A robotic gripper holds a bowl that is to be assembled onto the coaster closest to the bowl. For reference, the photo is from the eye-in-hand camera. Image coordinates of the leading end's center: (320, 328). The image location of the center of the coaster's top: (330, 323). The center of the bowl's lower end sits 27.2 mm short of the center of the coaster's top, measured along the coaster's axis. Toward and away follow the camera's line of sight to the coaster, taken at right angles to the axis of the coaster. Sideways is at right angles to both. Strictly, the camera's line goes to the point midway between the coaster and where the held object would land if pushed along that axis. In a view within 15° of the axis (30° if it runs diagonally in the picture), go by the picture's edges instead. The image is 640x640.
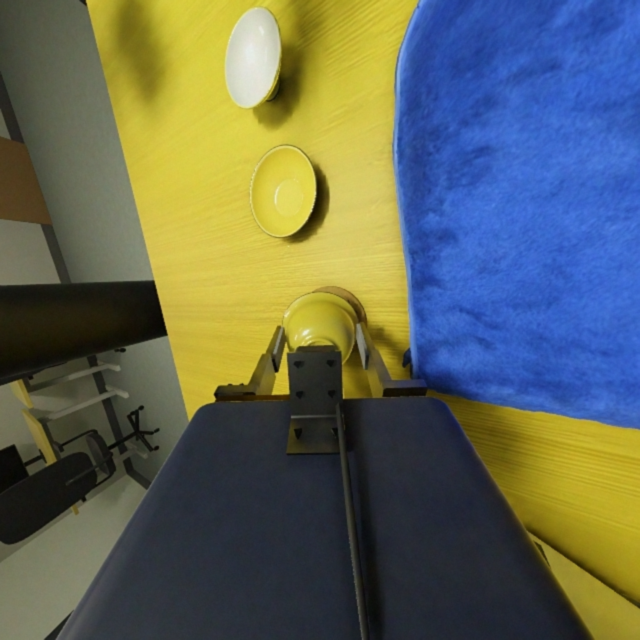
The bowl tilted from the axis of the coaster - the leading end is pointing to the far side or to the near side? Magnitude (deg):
15.8° to the far side

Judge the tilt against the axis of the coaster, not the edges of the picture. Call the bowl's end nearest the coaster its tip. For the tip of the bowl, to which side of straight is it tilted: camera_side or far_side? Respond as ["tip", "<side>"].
["tip", "far_side"]

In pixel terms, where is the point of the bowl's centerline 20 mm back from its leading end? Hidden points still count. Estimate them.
(320, 336)

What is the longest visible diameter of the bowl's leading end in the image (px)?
77

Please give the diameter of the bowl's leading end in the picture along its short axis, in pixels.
69

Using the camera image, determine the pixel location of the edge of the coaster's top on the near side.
(361, 304)

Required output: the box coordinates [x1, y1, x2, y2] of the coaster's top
[299, 286, 366, 357]

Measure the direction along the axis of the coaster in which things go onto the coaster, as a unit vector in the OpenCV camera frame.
[0.44, -0.22, 0.87]

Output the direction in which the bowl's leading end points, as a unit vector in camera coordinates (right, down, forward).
[0.02, -0.40, 0.92]

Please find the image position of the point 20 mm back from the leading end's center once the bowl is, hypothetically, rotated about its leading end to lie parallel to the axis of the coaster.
(312, 333)

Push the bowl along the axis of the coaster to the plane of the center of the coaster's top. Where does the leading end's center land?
(329, 323)
